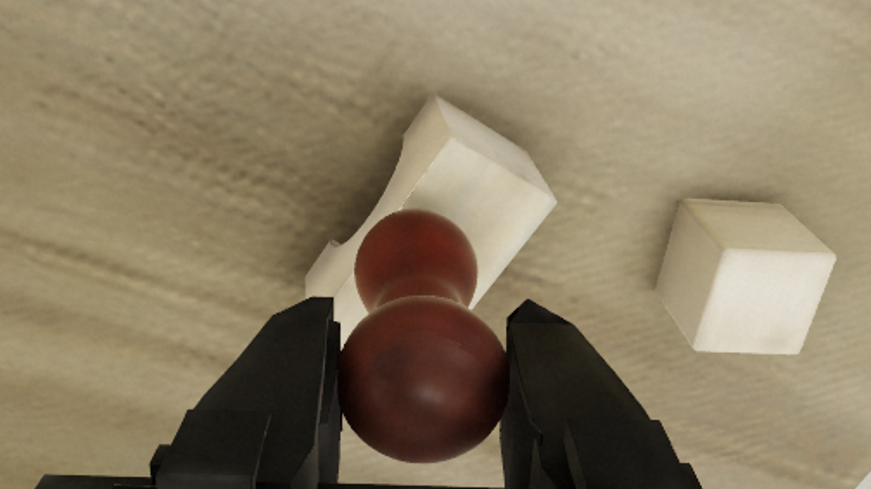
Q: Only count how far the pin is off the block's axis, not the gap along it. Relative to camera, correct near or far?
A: Far
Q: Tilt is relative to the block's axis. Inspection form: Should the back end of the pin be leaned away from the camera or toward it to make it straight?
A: The back end should be leaned 6° away from the camera.
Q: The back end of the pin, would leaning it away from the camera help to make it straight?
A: Yes
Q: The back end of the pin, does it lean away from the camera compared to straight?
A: No
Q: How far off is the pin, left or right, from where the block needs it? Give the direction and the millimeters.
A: 1.7 mm left
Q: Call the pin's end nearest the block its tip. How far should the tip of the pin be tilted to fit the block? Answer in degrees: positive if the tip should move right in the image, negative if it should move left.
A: -4°
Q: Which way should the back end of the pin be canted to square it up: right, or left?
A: It should be canted right.
